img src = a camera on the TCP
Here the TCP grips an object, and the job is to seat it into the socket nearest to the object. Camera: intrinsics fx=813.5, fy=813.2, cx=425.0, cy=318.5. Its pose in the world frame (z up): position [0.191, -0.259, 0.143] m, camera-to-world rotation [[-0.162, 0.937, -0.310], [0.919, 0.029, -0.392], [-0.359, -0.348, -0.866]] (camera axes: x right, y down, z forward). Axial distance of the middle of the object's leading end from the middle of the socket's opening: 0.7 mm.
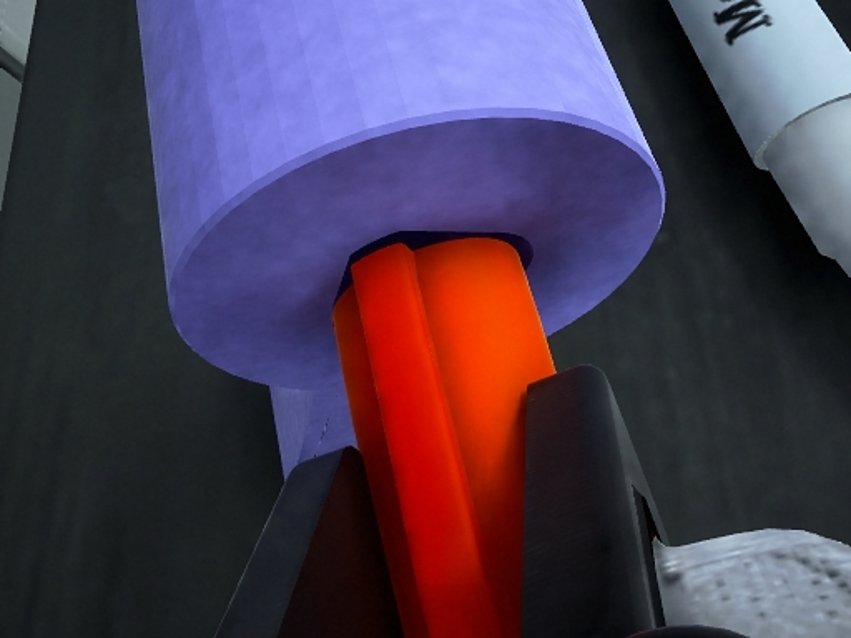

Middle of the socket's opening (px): (426, 286)
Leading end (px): (420, 286)
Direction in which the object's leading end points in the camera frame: [-0.21, -0.86, 0.47]
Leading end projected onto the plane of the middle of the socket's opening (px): (419, 280)
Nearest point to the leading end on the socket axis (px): (427, 291)
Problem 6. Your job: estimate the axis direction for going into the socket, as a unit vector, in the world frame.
[-0.91, -0.41, 0.00]
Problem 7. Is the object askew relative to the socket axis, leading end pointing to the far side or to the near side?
Far side
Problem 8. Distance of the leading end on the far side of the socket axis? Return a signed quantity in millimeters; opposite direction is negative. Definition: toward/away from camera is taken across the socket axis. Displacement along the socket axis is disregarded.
-1.7
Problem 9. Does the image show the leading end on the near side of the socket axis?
Yes
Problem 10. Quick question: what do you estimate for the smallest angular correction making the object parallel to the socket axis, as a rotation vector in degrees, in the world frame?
[-1, 2, 0]
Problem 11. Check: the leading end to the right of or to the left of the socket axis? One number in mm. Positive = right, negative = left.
-0.6
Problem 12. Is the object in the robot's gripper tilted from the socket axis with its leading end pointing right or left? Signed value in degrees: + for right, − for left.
1
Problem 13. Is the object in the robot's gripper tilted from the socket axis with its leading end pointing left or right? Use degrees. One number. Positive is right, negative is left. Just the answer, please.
1
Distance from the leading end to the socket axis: 1.8 mm
